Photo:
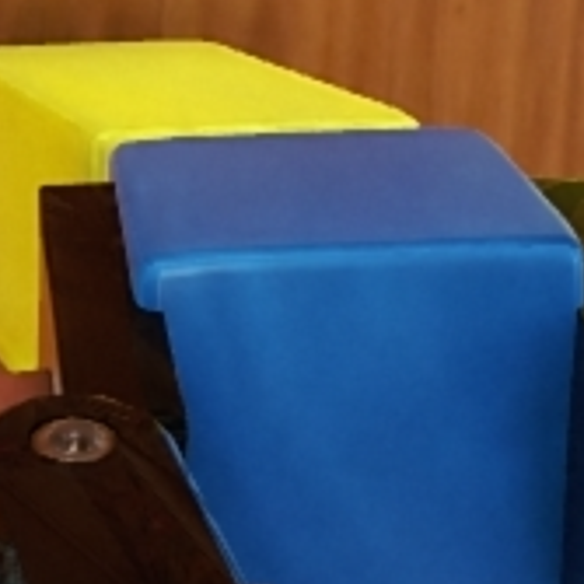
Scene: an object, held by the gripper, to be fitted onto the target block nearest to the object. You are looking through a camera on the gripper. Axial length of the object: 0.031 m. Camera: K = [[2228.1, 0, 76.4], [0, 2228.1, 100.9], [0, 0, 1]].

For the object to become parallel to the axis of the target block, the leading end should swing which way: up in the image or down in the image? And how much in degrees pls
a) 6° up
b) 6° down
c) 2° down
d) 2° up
b
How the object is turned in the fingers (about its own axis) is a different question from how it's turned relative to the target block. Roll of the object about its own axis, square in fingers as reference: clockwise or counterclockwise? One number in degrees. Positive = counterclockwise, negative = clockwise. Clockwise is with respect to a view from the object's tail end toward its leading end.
2
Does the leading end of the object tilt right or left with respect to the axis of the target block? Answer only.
Right
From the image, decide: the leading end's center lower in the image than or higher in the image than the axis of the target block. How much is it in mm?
0 mm
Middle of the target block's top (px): (265, 298)
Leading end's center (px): (293, 310)
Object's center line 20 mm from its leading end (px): (334, 404)
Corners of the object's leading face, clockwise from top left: (102, 132), (485, 120), (475, 479), (107, 493)
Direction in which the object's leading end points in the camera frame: [-0.05, -0.24, 0.97]
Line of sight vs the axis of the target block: 23°
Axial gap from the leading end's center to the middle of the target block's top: 6 mm
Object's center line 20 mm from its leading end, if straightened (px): (388, 373)
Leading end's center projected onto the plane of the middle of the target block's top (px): (267, 293)
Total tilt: 13°
